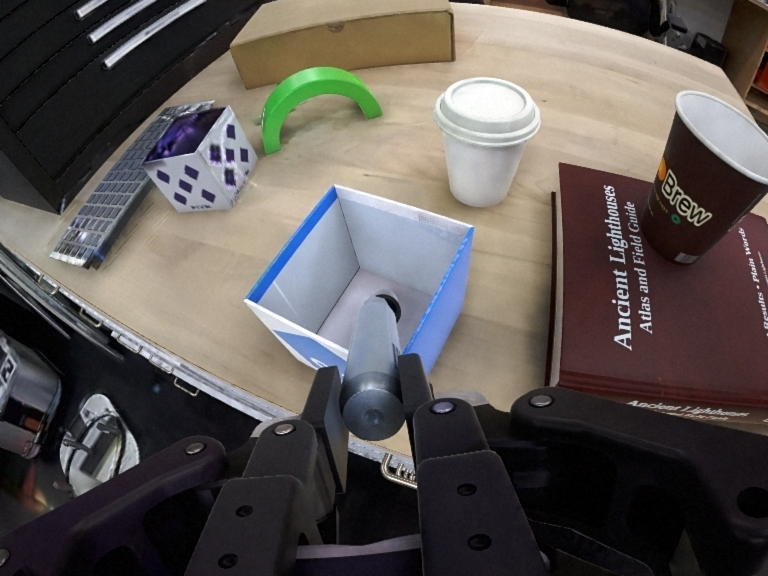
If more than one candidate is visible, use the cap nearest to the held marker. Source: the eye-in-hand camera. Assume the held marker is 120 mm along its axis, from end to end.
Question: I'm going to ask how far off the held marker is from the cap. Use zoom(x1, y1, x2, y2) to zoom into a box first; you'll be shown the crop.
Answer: zoom(350, 250, 450, 350)
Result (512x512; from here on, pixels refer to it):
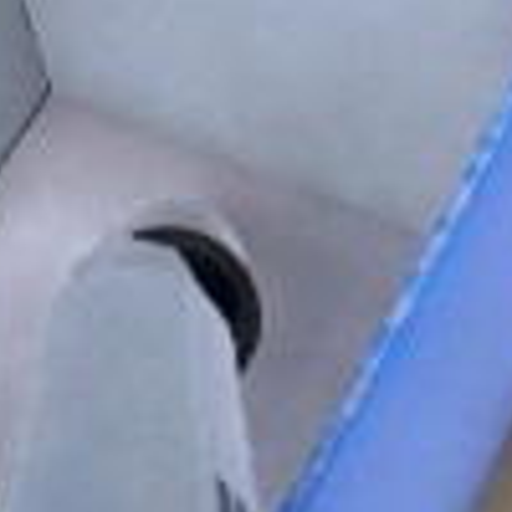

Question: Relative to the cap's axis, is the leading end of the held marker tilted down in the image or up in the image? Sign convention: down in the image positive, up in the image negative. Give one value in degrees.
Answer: -5

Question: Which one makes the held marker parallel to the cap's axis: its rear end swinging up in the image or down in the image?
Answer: Up

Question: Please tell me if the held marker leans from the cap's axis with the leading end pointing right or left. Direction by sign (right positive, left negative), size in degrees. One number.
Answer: -1

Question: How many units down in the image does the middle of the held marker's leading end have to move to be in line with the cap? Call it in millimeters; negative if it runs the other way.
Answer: 3.2

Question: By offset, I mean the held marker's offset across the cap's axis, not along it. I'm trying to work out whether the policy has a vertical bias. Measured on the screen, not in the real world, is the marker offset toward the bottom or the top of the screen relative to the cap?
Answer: Top

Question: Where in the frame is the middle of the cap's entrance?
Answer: (167, 320)

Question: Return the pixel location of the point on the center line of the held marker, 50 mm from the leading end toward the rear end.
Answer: (128, 453)

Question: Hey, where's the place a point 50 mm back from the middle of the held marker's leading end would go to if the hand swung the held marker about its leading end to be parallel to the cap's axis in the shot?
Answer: (119, 409)

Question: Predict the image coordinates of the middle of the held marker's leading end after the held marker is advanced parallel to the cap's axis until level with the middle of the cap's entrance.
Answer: (134, 293)

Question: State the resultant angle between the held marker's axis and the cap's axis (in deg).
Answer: 5°
